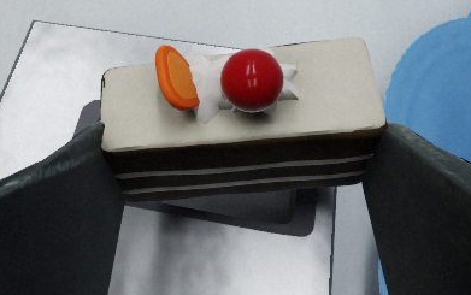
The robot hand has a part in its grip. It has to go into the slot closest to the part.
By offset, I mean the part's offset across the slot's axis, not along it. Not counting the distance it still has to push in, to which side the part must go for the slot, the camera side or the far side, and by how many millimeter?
To the far side, 6.5 mm.
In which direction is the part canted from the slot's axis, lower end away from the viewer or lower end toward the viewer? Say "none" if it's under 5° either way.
none
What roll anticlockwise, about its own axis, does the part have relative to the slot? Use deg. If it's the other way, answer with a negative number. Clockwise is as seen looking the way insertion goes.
+14
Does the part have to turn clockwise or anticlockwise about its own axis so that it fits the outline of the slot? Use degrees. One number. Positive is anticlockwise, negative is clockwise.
-14
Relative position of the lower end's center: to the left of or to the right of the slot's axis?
Right
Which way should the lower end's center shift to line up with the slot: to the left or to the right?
Left
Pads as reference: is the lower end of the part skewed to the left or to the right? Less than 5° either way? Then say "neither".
neither
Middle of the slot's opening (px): (193, 162)
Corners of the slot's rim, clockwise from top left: (103, 103), (302, 132), (293, 226), (75, 192)
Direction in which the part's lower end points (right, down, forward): [-0.01, 0.59, 0.81]
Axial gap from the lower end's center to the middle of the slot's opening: 24.7 mm
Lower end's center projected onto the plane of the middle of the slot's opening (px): (238, 178)
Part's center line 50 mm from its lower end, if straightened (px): (244, 68)
